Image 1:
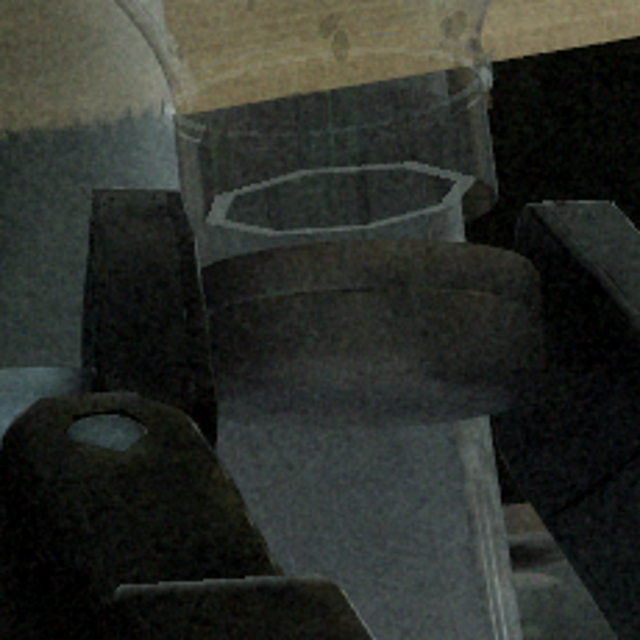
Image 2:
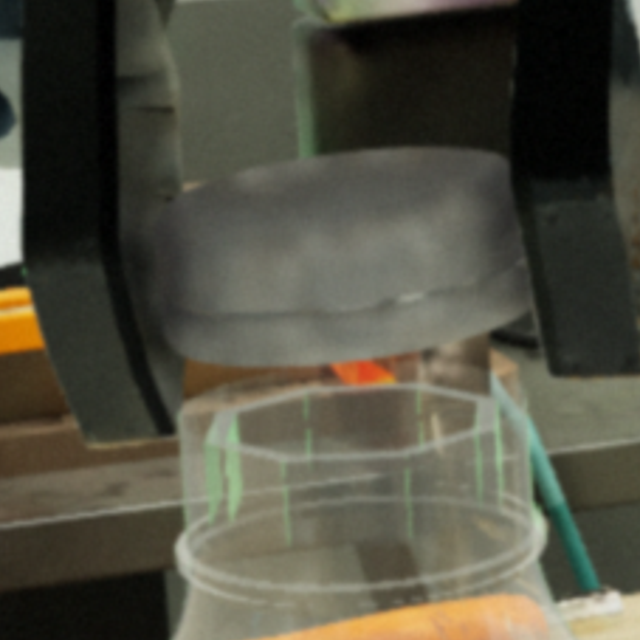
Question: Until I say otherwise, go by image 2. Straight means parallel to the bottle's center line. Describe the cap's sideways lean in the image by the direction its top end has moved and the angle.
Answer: Left, 3.8°
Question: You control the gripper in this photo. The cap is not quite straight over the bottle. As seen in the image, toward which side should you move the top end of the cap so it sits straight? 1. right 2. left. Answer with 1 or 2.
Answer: 1
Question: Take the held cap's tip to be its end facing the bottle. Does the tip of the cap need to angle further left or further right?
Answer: Further left
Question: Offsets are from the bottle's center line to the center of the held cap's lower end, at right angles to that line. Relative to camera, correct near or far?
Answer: Near
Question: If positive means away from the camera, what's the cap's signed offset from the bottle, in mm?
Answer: +2.4 mm
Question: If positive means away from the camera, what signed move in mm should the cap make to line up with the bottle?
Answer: -2.4 mm
